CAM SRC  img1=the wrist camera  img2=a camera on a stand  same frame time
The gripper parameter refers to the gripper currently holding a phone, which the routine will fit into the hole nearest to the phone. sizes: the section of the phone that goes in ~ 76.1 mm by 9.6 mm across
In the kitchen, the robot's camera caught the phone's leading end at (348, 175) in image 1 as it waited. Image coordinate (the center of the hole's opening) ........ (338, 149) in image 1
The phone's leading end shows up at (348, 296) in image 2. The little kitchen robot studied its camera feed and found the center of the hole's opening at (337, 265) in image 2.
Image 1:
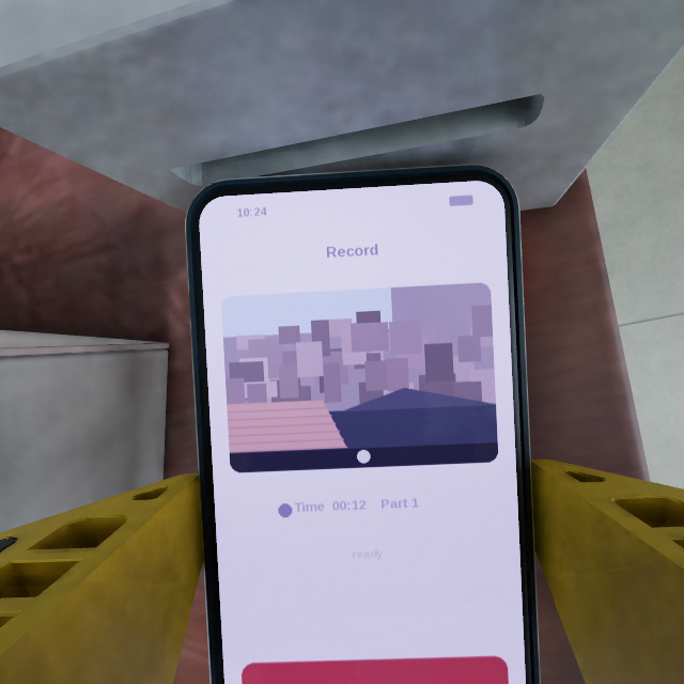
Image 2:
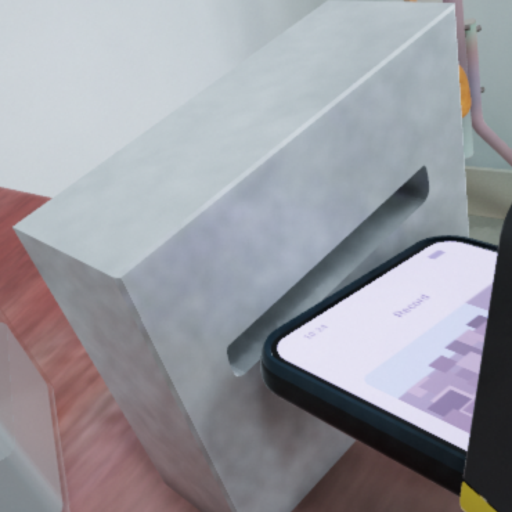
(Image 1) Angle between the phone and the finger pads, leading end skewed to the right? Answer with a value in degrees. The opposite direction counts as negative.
0
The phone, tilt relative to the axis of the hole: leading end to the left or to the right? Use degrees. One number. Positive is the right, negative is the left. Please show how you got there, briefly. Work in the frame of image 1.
Leading end at (348, 175)
50 mm back along its center line: (358, 389)
If it were straight, that would be at (359, 389)
The difference has a component of 0.8 px to the left
At about 4.27 px/mm, that's 0.8 / 4.27 = 0.2 mm
Its rear end leans asin(0.2 / 50) = 0° that way
=> 0
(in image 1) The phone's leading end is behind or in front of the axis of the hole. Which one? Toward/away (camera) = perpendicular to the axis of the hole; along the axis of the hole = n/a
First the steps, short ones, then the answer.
Image 1: leading end at (348, 175), hole at (338, 149)
Image 2: leading end at (348, 296), hole at (337, 265)
Let g be the gap along the axis, d the offset away from image 1's camera, and s the offset to the right in image 1
s ≈ 2.0 mm
In image 1 it looks 5.6 mm out along the axis: 0.89 g + 0.45 d - 0.01 s = 5.6
In image 2 it looks 6.2 mm across the axis (down is positive): 0.82 d - 0.57 s = 6.2
Solving: g = 1.8 mm, d = 9.0 mm
=> Behind
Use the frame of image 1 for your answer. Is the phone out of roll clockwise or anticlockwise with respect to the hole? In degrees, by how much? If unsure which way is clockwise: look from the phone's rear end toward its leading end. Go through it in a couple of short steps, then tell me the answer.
Across its leading end, its midline runs from (211, 183) to (488, 167)
Matched to the hole, that would run from (226, 195) to (497, 151)
So it's rolled about 14° clockwise
=> Clockwise, 14°
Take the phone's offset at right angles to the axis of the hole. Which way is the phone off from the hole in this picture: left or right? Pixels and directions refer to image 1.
right
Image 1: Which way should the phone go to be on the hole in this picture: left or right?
left
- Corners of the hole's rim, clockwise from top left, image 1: (166, 169), (548, 92), (535, 125), (196, 187)
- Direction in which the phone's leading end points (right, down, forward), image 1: [-0.05, -1.00, -0.01]
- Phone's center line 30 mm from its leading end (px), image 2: (455, 337)
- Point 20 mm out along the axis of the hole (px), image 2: (406, 289)
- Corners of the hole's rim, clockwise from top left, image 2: (223, 349), (426, 162), (430, 196), (236, 381)
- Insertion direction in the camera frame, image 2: [-0.66, -0.35, 0.67]
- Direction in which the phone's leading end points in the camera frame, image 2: [-0.66, -0.36, 0.67]
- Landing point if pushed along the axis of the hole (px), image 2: (343, 293)
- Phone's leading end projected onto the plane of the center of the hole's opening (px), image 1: (348, 167)
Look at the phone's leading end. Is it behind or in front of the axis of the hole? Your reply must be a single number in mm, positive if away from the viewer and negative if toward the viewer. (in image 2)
6.9
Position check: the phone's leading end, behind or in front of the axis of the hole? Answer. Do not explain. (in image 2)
Behind
